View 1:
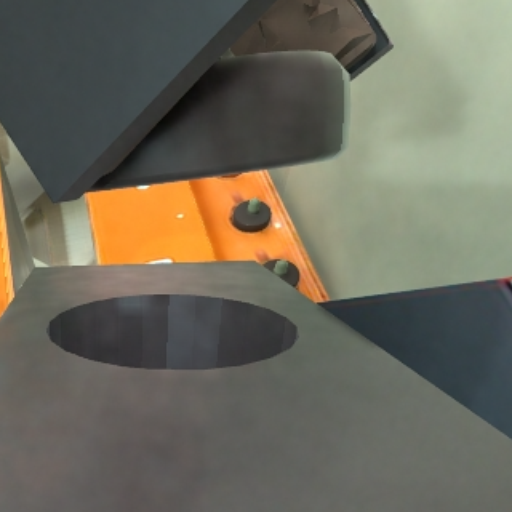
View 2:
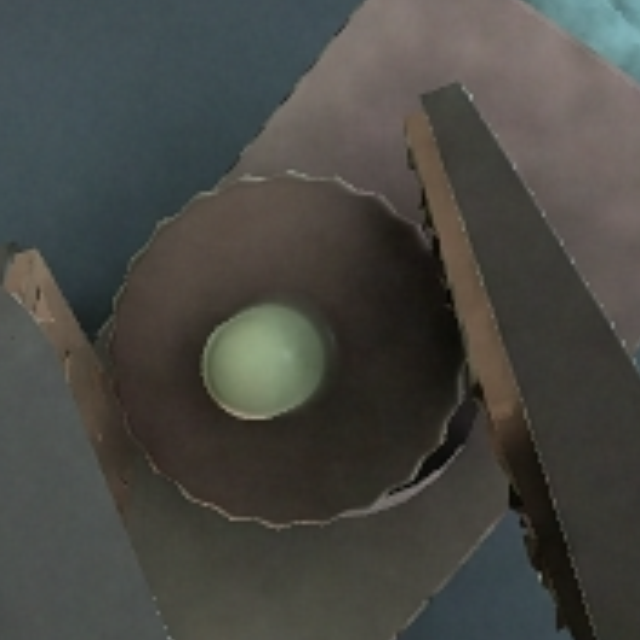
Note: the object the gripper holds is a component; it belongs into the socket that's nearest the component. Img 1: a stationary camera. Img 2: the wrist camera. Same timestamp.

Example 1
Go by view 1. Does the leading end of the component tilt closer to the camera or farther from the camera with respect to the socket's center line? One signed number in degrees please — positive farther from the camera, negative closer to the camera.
-1.4
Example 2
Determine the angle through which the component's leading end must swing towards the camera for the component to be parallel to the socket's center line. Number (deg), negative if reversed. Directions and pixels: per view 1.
-1.4
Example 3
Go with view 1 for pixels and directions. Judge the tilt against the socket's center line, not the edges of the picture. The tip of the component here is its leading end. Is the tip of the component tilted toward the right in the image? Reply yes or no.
yes
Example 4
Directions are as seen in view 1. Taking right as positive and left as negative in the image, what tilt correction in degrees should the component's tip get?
-4.8°
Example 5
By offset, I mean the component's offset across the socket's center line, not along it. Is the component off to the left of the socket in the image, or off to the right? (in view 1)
It's off to the right.
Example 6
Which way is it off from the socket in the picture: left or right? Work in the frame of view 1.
Right
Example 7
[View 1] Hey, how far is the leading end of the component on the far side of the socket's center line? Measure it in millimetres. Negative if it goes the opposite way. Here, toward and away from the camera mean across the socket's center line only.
-1.7
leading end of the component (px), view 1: (190, 177)
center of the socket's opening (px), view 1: (166, 324)
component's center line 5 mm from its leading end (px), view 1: (189, 135)
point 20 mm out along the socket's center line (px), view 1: (172, 183)
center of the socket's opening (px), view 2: (331, 368)
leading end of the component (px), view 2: (294, 346)
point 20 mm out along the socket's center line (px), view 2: (299, 372)
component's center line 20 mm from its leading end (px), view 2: (259, 364)
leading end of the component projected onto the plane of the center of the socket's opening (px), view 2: (328, 345)
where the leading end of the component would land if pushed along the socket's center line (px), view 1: (182, 327)
